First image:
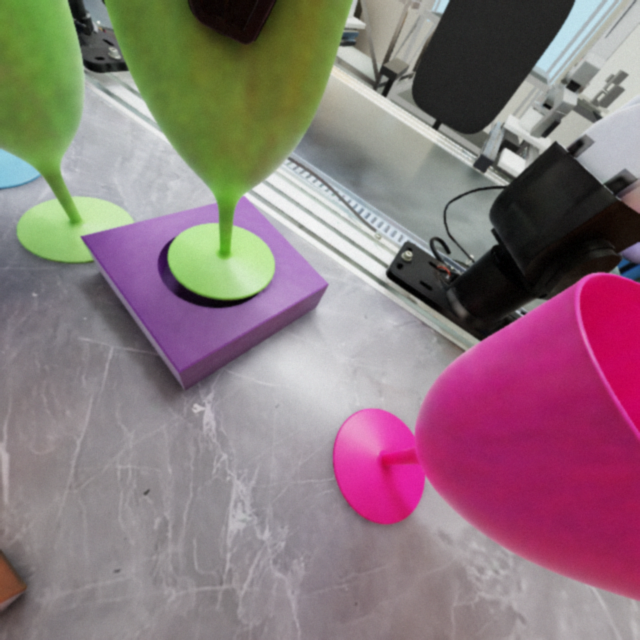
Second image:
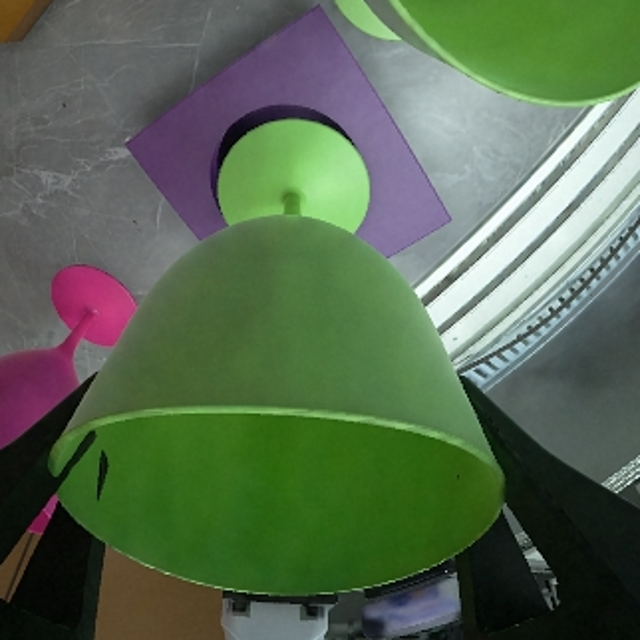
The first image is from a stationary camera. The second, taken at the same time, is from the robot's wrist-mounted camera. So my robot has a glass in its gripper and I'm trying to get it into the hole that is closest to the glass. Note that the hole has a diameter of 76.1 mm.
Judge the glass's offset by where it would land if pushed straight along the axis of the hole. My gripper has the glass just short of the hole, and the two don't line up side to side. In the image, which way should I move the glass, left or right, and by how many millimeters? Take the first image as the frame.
Left, 5.7 mm

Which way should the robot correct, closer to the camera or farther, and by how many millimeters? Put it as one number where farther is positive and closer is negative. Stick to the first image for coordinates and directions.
-3.8 mm

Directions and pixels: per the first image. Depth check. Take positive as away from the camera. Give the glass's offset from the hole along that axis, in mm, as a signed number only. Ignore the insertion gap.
+3.8
